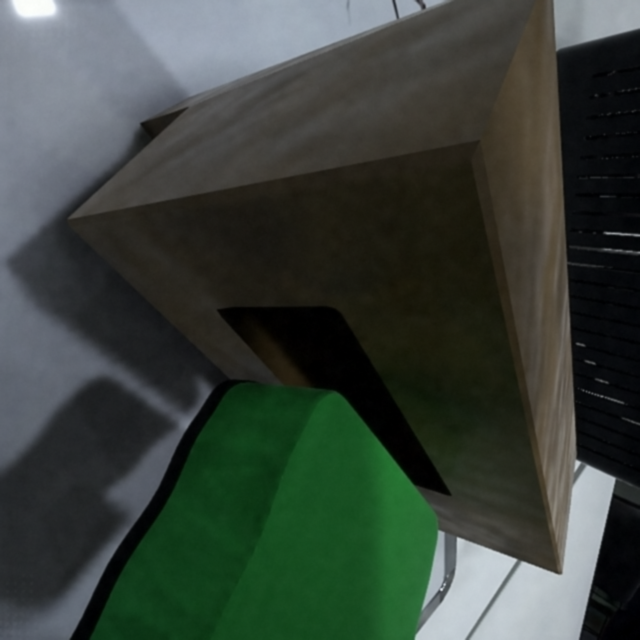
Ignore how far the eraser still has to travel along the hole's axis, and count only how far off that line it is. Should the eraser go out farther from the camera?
No

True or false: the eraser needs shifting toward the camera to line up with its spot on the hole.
True

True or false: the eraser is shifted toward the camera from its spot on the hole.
False

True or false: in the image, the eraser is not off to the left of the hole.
True

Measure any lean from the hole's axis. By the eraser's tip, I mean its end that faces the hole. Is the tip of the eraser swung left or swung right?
It's swung left.
